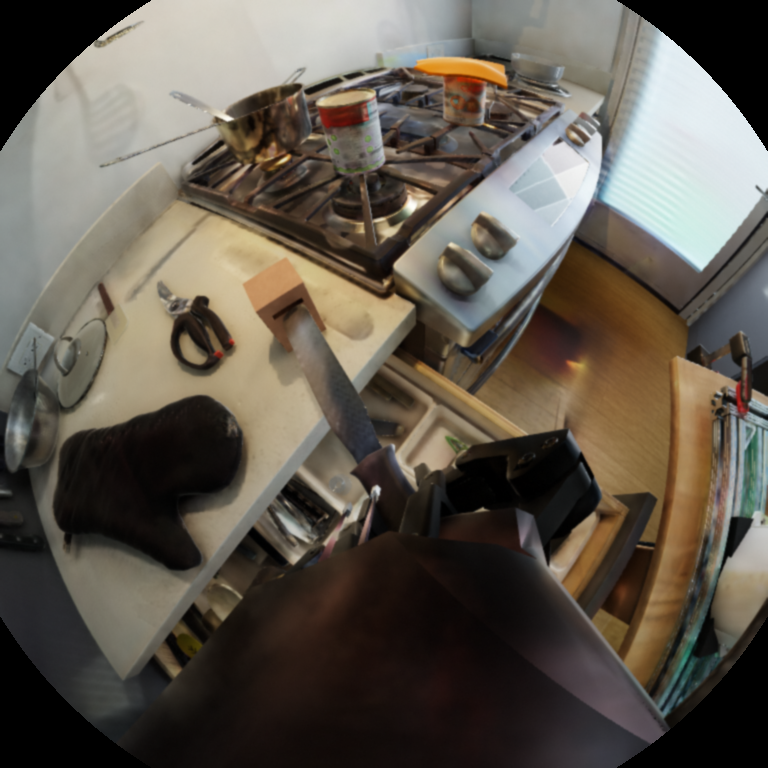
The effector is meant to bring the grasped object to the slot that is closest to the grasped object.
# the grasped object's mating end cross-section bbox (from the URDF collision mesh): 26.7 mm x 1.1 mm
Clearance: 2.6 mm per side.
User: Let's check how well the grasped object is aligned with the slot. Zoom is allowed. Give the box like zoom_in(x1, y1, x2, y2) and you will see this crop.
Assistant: zoom_in(250, 270, 370, 390)
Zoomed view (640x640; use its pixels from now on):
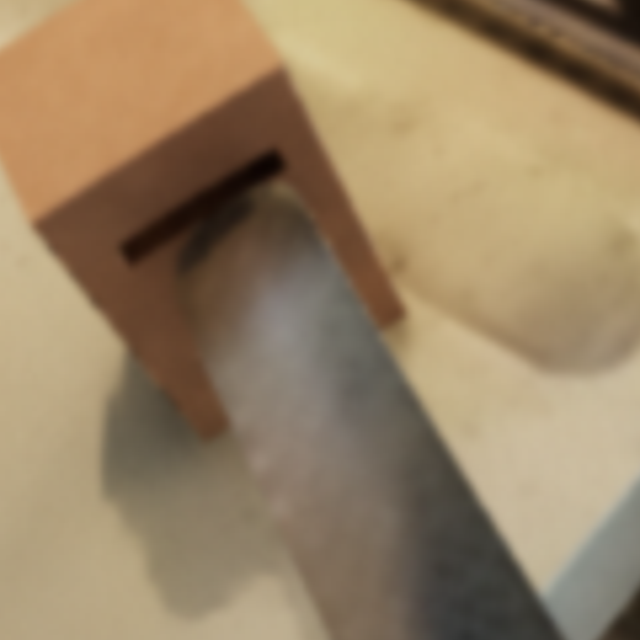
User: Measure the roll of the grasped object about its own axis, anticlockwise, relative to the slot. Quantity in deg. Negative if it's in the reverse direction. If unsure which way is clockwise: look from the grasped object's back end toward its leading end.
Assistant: 13.4
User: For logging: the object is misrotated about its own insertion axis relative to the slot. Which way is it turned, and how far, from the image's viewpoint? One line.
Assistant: counterclockwise 13.4 degrees
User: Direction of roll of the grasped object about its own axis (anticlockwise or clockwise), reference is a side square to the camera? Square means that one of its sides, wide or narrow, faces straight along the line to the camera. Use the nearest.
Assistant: anticlockwise
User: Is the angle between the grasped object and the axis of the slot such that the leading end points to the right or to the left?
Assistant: right
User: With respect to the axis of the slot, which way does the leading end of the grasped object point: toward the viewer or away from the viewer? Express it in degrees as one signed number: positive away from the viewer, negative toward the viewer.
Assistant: 10.1
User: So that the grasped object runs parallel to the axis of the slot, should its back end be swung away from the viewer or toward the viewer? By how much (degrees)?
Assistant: away, 10.1°
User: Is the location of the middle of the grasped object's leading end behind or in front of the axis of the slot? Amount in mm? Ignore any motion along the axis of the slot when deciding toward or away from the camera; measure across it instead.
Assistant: behind, 2 mm
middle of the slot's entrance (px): [201, 206]
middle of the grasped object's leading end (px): [217, 212]
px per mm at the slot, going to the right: 6.0
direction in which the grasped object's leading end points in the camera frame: [-0.49, -0.71, 0.51]
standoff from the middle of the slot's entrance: 2 mm
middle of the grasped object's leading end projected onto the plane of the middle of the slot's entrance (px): [213, 206]
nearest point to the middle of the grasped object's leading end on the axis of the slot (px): [204, 212]
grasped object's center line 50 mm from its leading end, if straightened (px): [345, 425]
